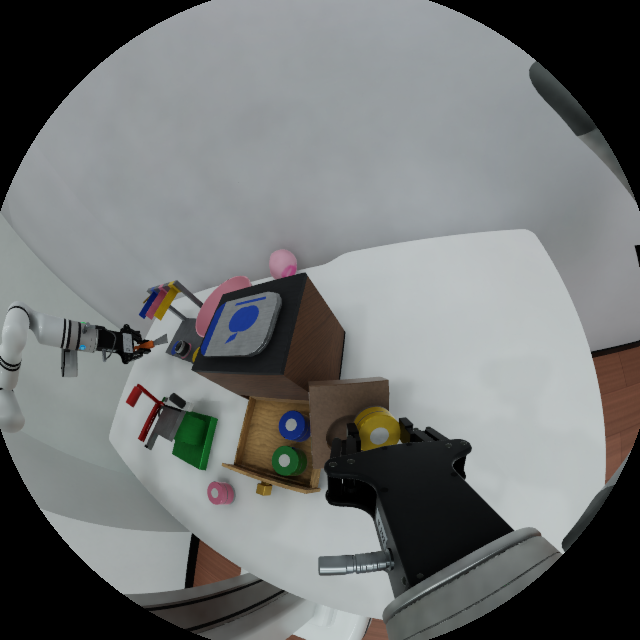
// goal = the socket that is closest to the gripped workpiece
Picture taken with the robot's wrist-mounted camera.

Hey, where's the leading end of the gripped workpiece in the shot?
(372, 424)
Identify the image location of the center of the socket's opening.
(349, 436)
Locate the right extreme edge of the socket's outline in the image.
(371, 434)
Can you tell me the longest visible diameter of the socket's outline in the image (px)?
47 px
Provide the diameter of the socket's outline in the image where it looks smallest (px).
40 px
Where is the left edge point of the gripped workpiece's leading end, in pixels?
(352, 425)
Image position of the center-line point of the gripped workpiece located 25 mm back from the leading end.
(378, 435)
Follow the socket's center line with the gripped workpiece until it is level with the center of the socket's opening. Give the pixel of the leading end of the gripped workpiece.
(371, 422)
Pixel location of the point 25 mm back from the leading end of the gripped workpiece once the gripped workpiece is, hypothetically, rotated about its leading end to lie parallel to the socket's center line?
(381, 433)
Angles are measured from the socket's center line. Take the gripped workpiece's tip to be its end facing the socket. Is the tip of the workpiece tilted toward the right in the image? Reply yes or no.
yes
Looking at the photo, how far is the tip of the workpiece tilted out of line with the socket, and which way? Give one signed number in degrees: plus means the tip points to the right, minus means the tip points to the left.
5.2°
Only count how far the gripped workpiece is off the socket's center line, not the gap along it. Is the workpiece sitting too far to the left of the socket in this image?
No
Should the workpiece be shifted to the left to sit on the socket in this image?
Yes
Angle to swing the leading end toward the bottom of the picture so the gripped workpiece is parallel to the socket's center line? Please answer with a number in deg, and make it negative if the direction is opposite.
2.9
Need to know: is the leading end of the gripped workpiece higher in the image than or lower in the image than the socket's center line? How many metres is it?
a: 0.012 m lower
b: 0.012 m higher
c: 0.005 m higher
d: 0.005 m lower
b
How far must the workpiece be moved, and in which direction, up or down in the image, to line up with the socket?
12 mm down
